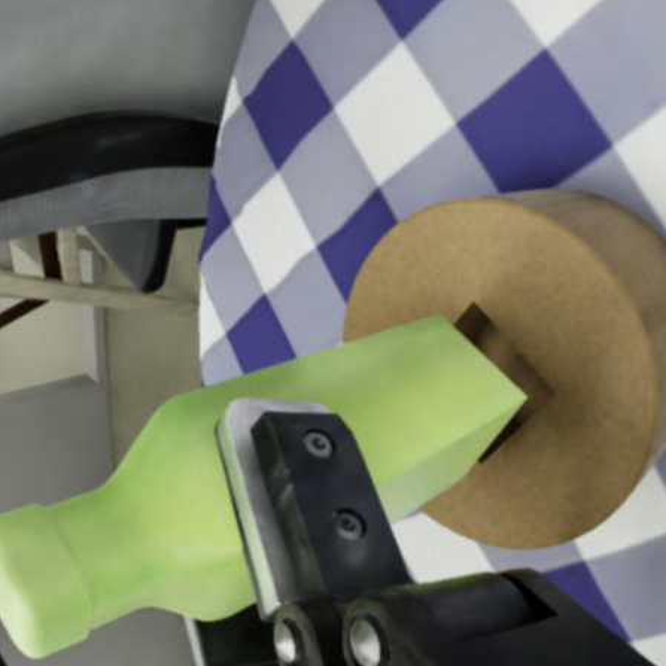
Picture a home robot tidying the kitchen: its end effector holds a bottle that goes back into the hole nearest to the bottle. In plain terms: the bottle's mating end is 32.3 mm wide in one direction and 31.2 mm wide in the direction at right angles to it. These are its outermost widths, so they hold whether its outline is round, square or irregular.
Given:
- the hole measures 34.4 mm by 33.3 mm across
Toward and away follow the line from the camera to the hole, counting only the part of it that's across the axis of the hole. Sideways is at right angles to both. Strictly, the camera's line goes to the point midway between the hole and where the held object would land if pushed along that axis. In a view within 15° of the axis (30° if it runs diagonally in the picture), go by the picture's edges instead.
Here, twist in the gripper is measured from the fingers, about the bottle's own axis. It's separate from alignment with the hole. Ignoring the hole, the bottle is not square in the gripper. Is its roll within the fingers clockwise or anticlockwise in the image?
Anticlockwise
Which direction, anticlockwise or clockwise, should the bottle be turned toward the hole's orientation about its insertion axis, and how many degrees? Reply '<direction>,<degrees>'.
clockwise,6
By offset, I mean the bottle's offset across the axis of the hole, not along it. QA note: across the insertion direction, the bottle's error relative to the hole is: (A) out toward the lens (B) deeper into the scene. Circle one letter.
A
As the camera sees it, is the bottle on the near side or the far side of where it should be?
the near side
